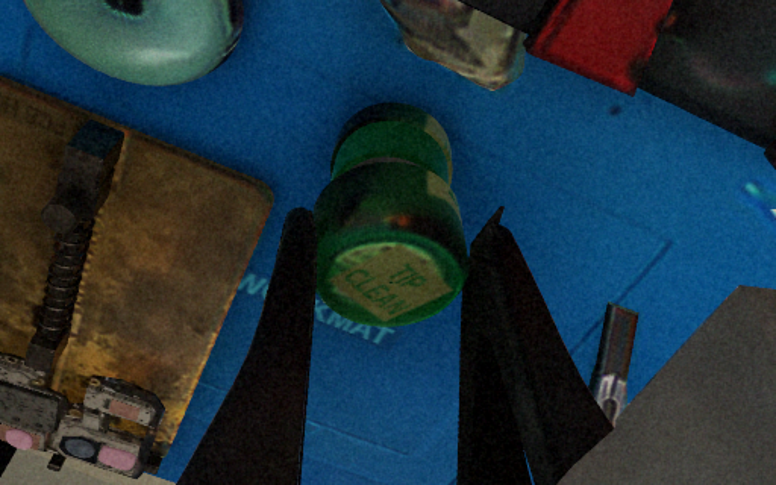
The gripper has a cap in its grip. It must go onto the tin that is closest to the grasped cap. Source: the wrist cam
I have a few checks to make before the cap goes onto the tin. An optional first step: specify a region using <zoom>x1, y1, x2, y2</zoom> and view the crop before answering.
<zoom>230, 90, 510, 370</zoom>
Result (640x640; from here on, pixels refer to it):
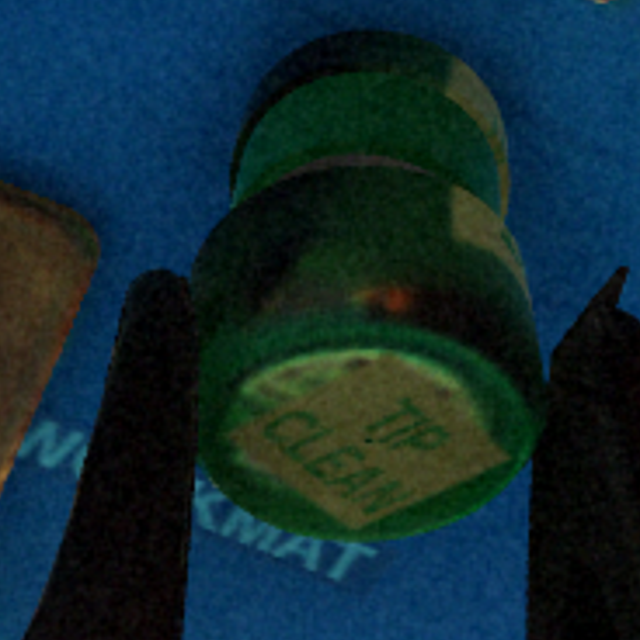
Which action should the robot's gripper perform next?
Swing the cap's rear end 7 degrees to the left and 8 degrees toward the viewer, pivoting on its leading end. Shift the cap 2.1 mm away from the viewer. Then slide it straight on.
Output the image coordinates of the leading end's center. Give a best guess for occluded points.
(357, 297)
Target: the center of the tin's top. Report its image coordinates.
(361, 263)
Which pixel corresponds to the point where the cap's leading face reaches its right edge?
(524, 300)
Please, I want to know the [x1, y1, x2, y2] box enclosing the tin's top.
[221, 140, 501, 374]
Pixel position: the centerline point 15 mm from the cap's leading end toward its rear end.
(367, 422)
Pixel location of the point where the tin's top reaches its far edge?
(350, 375)
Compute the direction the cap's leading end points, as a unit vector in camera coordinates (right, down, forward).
[-0.05, -0.70, 0.71]
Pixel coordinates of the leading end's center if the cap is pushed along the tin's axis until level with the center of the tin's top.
(362, 244)
